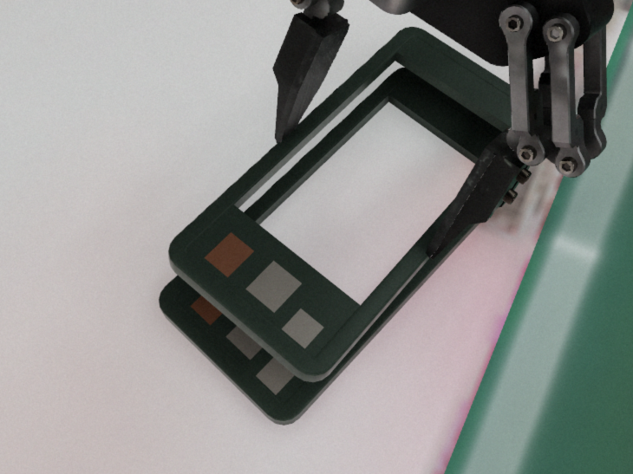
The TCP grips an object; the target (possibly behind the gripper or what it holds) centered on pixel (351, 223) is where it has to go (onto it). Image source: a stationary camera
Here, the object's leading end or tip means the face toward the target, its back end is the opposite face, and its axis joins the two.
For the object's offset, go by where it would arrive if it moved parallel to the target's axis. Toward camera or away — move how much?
8.8 mm toward the camera.
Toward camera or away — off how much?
8.8 mm away from the camera.
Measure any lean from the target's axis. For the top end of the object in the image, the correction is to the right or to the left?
left
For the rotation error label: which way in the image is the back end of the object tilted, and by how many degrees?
Right, 7°
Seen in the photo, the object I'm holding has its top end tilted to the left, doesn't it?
No
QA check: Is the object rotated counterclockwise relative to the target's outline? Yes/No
Yes
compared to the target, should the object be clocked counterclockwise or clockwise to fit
clockwise
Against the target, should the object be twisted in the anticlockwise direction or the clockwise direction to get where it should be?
clockwise
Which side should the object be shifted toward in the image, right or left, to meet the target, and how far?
Left, 5.6 mm
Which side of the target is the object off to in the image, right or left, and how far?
Right, 5.6 mm
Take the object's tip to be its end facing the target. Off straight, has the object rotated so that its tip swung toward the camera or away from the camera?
Toward the camera
